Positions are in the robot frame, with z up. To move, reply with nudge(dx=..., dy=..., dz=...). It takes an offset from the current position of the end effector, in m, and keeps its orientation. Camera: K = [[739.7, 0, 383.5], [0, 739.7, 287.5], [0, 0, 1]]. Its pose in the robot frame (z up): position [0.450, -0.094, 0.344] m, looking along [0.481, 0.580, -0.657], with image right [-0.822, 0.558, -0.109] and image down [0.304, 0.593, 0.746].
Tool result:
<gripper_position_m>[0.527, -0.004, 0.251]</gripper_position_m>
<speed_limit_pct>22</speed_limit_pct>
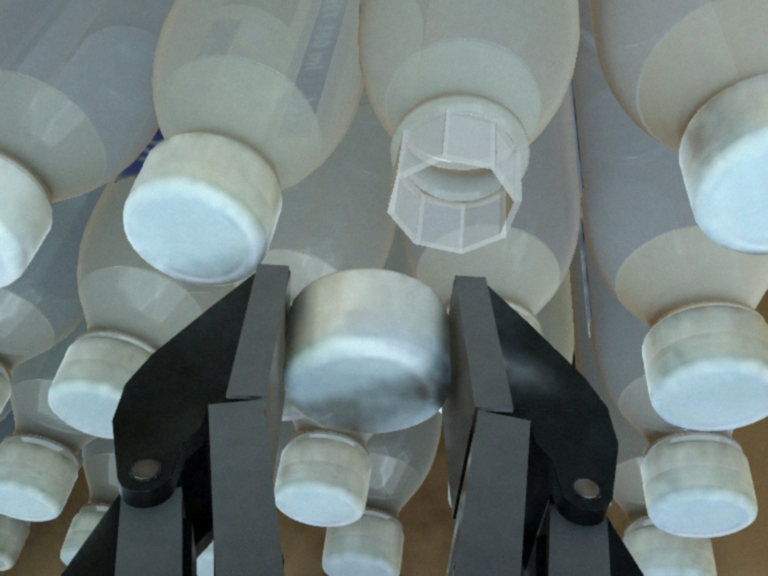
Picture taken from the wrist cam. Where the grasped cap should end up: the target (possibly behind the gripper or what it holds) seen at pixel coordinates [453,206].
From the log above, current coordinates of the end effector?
[0.527, -0.004, 0.251]
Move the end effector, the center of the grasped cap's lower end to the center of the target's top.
nudge(dx=-0.022, dy=-0.005, dz=-0.018)
